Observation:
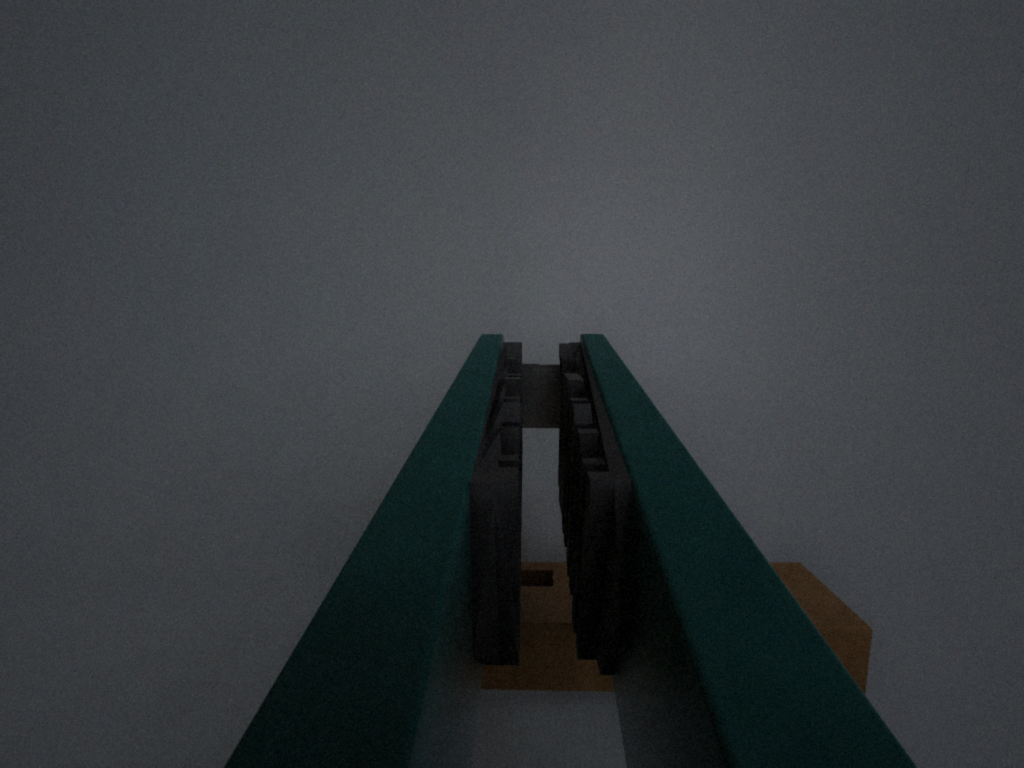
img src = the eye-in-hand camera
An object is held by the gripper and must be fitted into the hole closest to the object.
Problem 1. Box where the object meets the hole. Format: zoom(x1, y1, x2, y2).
zoom(380, 330, 760, 710)
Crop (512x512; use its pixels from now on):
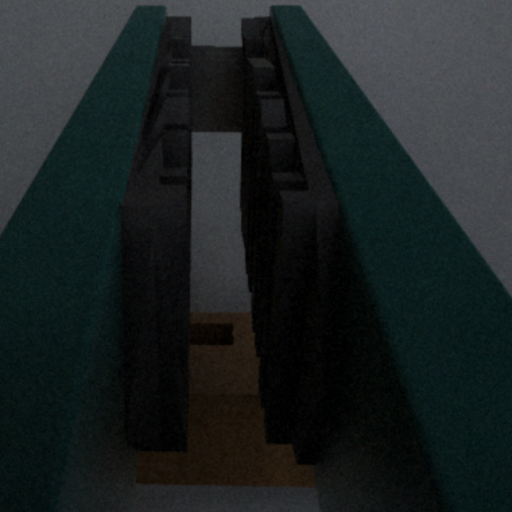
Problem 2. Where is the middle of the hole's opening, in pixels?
(201, 333)
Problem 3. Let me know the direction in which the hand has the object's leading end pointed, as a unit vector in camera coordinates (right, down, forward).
[0.02, 0.91, 0.42]
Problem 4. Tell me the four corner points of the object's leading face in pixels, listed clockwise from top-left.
(184, 116), (242, 116), (244, 132), (183, 131)
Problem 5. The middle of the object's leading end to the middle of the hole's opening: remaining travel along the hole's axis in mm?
33 mm
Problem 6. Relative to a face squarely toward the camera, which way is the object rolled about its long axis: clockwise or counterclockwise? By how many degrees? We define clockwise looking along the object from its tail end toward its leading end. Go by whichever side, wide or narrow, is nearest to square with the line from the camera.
1° counterclockwise
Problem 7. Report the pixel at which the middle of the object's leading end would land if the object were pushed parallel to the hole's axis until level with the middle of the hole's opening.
(216, 326)
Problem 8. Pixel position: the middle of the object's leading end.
(213, 124)
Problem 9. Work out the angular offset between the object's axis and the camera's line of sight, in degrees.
60
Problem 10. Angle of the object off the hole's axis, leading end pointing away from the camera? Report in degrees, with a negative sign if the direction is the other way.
+16
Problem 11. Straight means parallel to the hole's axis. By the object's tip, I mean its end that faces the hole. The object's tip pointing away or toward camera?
away
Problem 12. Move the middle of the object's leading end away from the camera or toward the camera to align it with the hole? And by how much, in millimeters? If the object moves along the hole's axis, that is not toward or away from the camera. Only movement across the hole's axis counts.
2 mm toward
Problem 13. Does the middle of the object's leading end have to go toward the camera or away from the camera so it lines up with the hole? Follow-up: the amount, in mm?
2 mm toward
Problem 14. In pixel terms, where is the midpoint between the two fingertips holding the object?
(217, 92)
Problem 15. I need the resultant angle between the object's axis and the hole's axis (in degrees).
16
